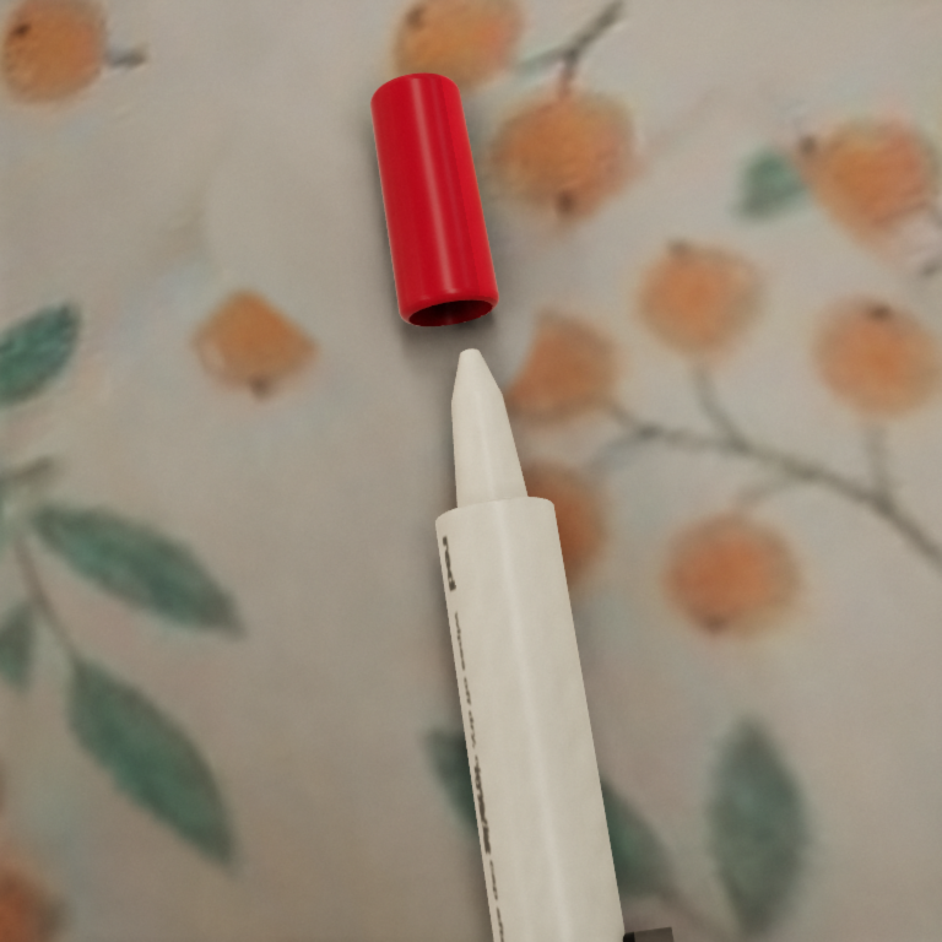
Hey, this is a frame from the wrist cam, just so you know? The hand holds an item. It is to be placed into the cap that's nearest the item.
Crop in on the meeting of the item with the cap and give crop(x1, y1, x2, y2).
crop(320, 240, 640, 560)
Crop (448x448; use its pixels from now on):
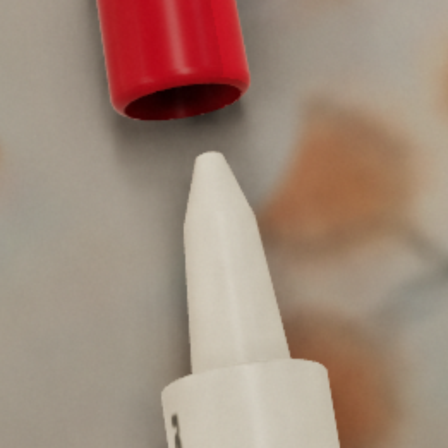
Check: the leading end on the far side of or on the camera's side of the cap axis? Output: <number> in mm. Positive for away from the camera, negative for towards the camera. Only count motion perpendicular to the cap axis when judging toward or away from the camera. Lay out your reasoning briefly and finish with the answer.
Leading end at (209, 156), cap at (182, 102)
Gap along the axis ≈ 7.7 mm
Pushed straight in, it lands at (198, 89)
Its miss has a component of 10.0 px towards the camera
Scale that way ≈ 2.37 px/mm
Offset = 10.0 / 2.37 = 4.2 mm
Final answer: -4.2
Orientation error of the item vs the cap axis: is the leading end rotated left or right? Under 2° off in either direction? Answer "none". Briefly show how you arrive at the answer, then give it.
Leading end at (209, 156)
30 mm back along its center line: (249, 417)
If it were straight, that would be at (253, 421)
The difference has a component of 3.9 px left
At about 9.27 px/mm, that's 3.9 / 9.27 = 0.4 mm
Its tail end leans asin(0.4 / 30) = 1° that way, so its leading end points right
Final answer: none
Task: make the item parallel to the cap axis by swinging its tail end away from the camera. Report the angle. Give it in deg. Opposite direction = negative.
+8
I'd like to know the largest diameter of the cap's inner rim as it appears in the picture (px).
119 px
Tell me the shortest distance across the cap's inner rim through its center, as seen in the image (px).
32 px
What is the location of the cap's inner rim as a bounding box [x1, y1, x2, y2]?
[124, 83, 241, 120]
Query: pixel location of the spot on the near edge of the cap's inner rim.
(179, 85)
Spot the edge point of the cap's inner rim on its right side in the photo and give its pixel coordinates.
(241, 92)
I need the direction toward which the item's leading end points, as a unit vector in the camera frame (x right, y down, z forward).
[-0.14, -0.95, 0.26]
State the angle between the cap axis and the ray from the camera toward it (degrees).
75°
